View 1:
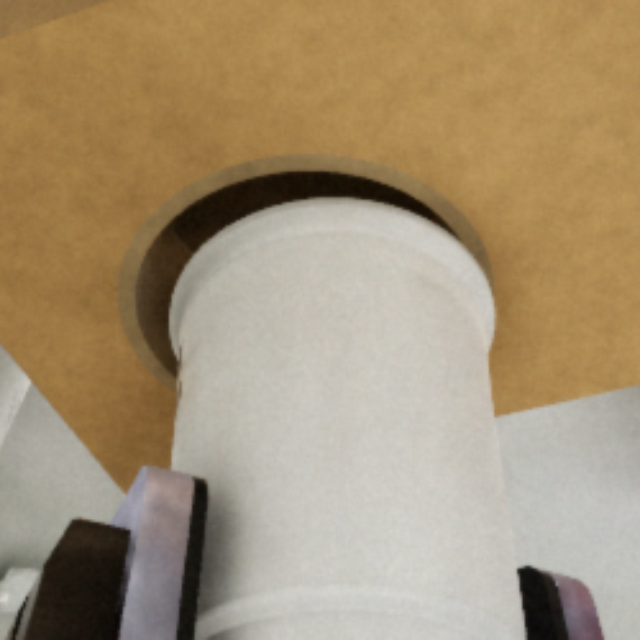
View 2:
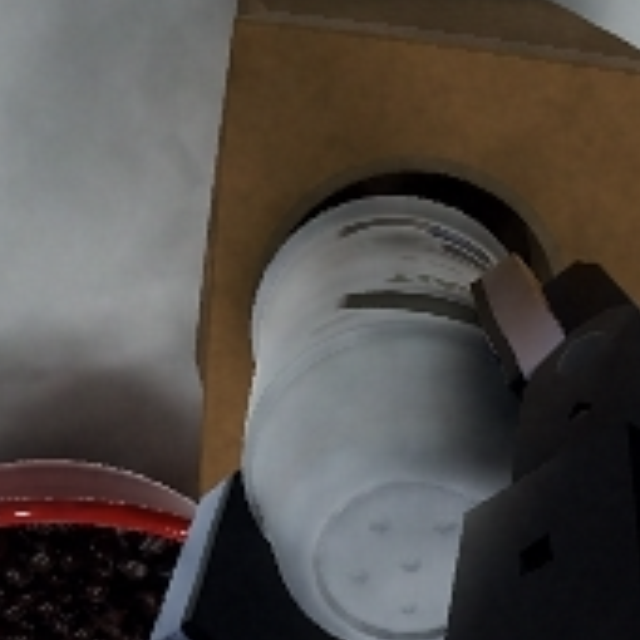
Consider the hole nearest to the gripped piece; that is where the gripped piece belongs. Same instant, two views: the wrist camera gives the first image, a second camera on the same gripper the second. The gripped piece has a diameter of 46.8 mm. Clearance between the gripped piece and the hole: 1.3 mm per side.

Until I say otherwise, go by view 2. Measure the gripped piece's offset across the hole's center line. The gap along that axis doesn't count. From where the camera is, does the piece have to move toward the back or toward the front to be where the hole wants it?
front
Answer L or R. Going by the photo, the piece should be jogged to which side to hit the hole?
R
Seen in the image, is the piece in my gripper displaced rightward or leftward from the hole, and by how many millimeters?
Leftward, 3.5 mm
